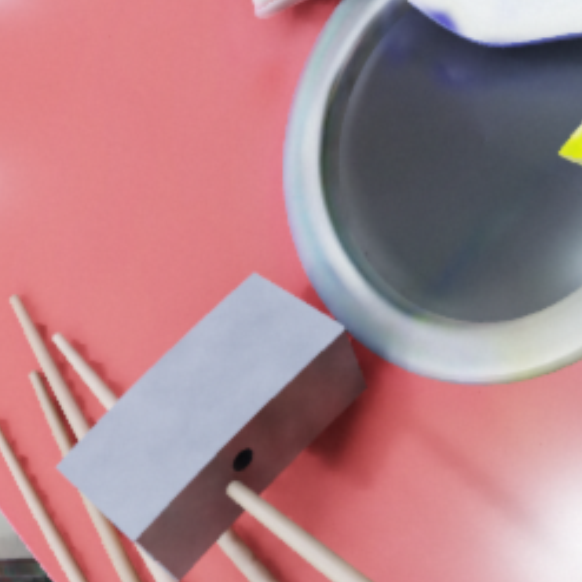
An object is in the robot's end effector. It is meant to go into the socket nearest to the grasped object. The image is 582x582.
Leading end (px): (231, 486)
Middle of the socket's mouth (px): (243, 460)
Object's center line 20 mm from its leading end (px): (289, 532)
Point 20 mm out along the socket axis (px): (297, 502)
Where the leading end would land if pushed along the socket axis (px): (226, 481)
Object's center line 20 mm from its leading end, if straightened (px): (285, 530)
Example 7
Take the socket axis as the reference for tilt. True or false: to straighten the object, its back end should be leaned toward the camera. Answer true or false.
true
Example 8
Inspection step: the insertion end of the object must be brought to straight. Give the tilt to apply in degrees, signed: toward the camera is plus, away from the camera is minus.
-6°
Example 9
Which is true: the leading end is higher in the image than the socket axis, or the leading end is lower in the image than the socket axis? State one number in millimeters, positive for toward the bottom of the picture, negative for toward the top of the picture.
7
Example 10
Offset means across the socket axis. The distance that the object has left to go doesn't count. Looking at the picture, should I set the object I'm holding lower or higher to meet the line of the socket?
higher
